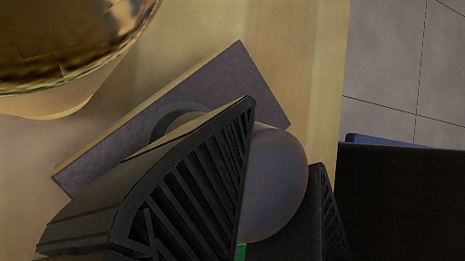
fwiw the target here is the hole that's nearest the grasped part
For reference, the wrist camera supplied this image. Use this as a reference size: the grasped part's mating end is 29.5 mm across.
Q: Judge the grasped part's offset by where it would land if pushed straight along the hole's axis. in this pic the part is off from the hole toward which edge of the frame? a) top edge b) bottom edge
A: a
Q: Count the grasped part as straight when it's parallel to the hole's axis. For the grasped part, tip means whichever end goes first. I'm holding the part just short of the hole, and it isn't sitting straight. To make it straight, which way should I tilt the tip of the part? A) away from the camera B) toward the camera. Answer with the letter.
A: A
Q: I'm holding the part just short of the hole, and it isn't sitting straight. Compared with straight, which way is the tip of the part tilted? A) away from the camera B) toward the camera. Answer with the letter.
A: B
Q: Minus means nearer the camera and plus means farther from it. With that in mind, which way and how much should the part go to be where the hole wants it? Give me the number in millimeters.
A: +2 mm
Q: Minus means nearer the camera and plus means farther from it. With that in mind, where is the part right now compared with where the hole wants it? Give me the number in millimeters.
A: -2 mm
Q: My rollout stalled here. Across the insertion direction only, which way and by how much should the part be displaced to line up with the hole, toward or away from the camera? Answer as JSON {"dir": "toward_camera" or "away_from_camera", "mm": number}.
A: {"dir": "away_from_camera", "mm": 2}
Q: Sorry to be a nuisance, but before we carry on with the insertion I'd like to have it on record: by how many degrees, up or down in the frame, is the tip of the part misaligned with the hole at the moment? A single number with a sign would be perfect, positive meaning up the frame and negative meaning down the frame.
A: +12°
